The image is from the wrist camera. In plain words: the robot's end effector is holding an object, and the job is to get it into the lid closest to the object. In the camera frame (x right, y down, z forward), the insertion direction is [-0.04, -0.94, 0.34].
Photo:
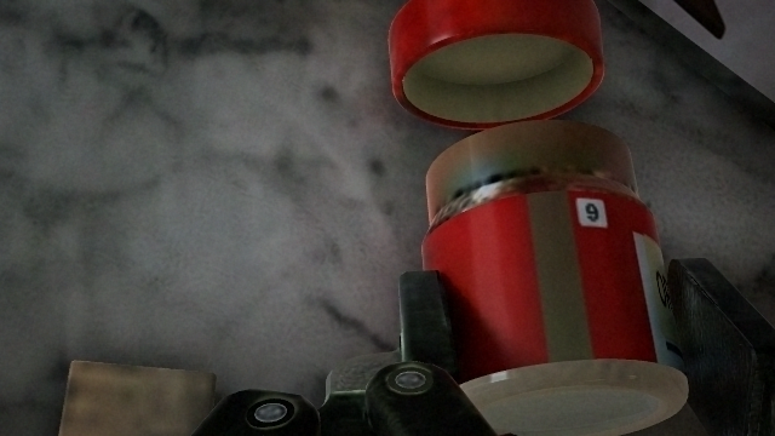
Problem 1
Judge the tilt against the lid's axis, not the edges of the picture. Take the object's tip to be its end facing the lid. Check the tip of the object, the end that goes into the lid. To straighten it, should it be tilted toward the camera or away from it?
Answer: Toward the camera
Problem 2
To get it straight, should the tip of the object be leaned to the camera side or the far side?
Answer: Lean it 5.7° to the camera side.
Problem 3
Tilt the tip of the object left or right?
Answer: Right
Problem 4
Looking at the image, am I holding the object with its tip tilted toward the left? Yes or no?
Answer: Yes
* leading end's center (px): (527,173)
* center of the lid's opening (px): (497,85)
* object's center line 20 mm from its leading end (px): (540,266)
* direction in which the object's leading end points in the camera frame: [-0.06, -0.90, 0.44]
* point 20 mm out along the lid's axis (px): (505,174)
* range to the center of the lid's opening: 19.6 cm
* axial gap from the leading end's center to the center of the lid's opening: 21 mm
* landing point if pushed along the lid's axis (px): (518,81)
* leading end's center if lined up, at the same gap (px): (505,177)
